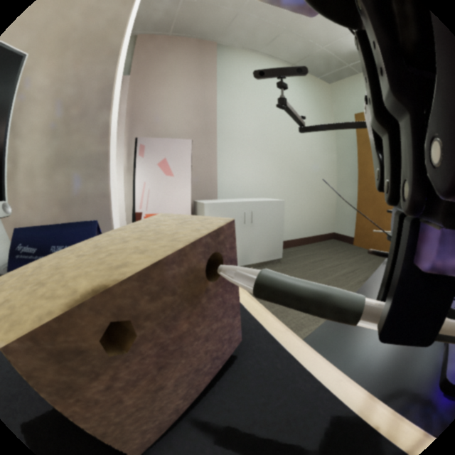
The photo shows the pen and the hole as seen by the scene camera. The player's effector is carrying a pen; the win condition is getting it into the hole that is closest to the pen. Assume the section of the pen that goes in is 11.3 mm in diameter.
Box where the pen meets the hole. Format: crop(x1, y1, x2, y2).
crop(160, 210, 320, 370)
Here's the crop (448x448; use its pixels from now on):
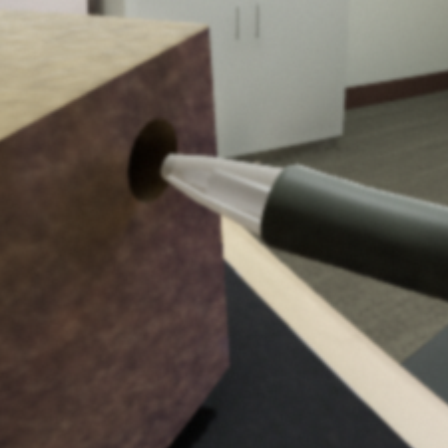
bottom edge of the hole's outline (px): x=144, y=203
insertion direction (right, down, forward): [-0.86, -0.09, 0.51]
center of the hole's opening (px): x=154, y=161
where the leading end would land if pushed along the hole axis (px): x=154, y=163
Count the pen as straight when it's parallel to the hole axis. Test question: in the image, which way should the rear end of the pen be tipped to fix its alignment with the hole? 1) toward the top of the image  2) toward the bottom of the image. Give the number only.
1
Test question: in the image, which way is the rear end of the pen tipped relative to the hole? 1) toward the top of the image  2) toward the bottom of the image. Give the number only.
2
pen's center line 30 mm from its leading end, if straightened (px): x=375, y=209
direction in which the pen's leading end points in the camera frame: [-0.85, -0.20, 0.48]
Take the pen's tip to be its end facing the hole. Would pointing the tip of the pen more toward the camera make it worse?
Yes
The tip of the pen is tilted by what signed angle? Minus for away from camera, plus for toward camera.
+3°
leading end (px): x=167, y=166
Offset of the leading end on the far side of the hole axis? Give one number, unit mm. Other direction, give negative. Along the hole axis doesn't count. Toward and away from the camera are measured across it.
0.1
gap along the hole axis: 2.4 mm
